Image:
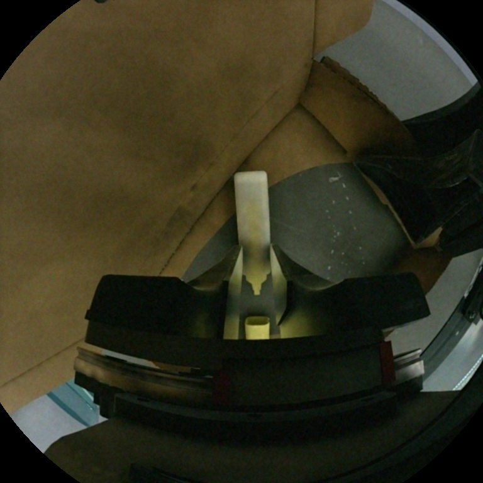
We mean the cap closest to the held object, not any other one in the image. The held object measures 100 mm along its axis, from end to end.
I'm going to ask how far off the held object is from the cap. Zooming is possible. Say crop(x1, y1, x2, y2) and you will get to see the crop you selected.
crop(200, 250, 310, 360)
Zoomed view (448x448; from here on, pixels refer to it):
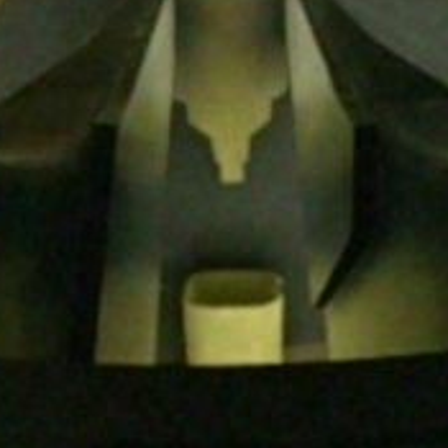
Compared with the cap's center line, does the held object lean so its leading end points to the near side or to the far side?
Far side
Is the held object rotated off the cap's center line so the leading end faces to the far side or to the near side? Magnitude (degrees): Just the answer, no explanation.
5° to the far side
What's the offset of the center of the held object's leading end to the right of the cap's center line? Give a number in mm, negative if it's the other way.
0
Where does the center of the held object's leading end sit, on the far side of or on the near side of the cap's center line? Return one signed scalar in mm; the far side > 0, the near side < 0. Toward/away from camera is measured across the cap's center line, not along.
-9
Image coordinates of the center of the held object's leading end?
[232, 180]
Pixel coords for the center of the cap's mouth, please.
[232, 288]
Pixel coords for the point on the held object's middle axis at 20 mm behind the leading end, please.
[228, 97]
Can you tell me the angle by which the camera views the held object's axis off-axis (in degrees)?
55
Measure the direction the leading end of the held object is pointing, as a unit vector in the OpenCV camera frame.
[0.07, 0.94, 0.33]
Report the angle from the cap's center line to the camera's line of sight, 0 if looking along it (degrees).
53
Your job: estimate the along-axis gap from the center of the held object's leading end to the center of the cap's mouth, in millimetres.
35
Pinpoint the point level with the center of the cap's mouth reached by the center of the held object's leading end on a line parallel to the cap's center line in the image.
[235, 310]
